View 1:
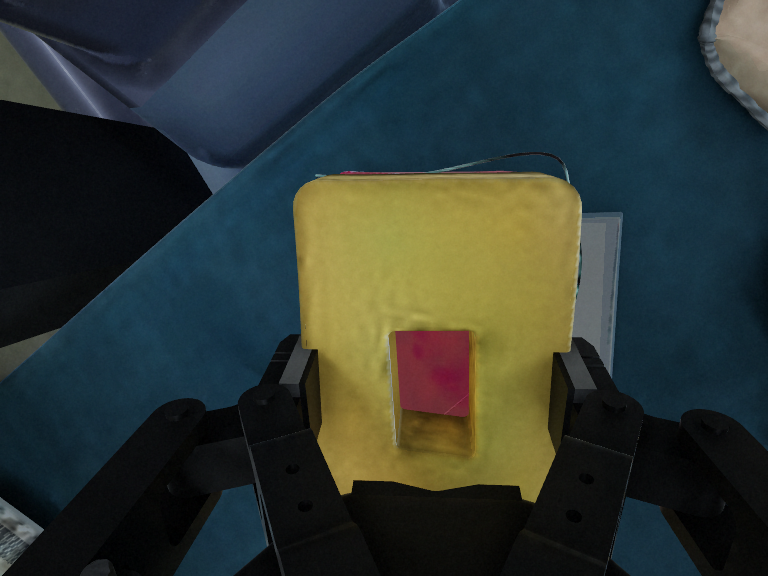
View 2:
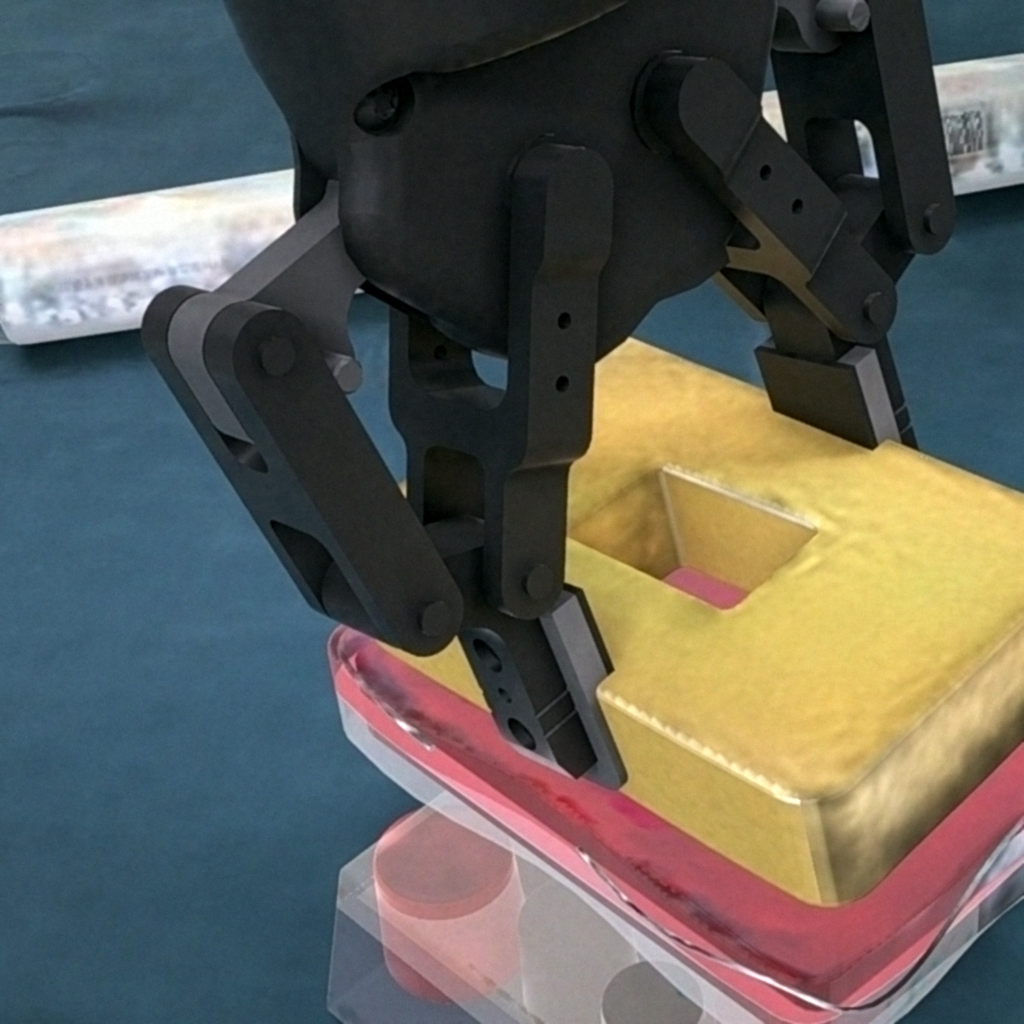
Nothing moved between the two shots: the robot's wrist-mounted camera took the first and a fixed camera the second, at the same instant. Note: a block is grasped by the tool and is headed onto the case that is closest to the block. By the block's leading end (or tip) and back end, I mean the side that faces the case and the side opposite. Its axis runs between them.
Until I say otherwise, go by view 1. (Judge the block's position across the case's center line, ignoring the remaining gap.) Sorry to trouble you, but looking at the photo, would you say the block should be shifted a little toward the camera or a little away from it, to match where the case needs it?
away

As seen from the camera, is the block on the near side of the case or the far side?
near

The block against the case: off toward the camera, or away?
toward the camera

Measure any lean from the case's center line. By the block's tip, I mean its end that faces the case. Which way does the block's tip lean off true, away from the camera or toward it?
Toward

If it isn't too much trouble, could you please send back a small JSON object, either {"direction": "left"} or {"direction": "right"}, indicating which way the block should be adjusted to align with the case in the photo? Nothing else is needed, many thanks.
{"direction": "right"}

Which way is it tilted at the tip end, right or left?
left
